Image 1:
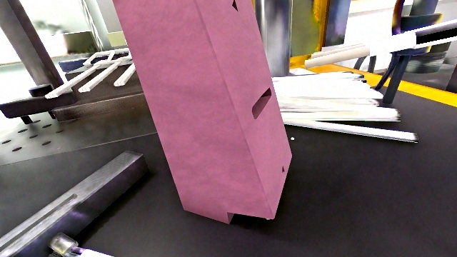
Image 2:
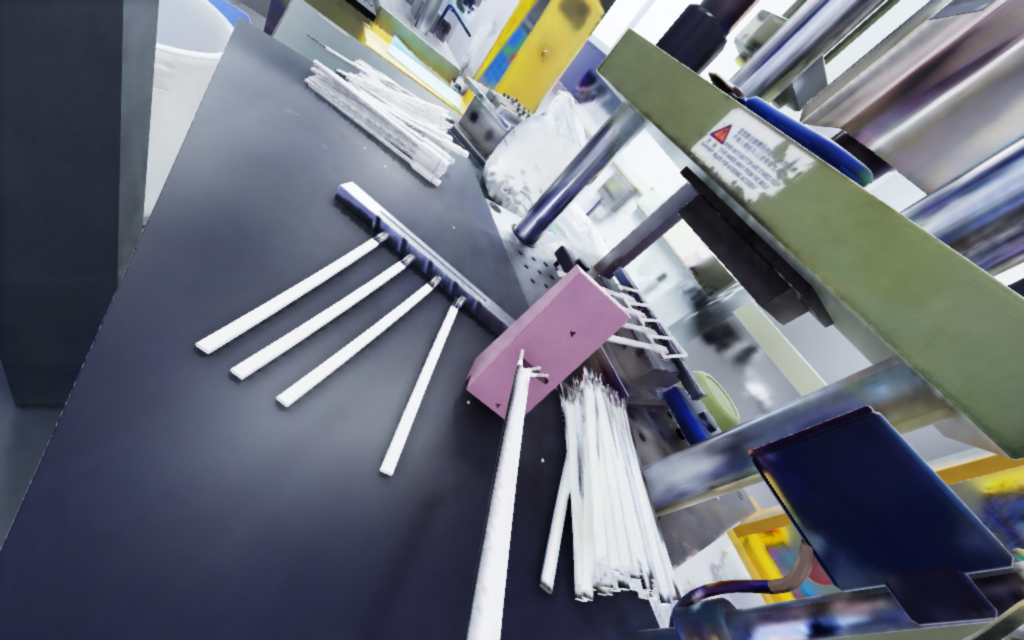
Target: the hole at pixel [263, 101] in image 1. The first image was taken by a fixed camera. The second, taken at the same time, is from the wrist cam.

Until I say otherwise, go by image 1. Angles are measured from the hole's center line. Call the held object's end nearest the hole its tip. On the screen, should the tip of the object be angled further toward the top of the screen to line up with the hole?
No
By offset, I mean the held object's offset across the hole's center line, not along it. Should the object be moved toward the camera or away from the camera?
away from the camera
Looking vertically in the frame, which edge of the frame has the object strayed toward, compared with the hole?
The top edge
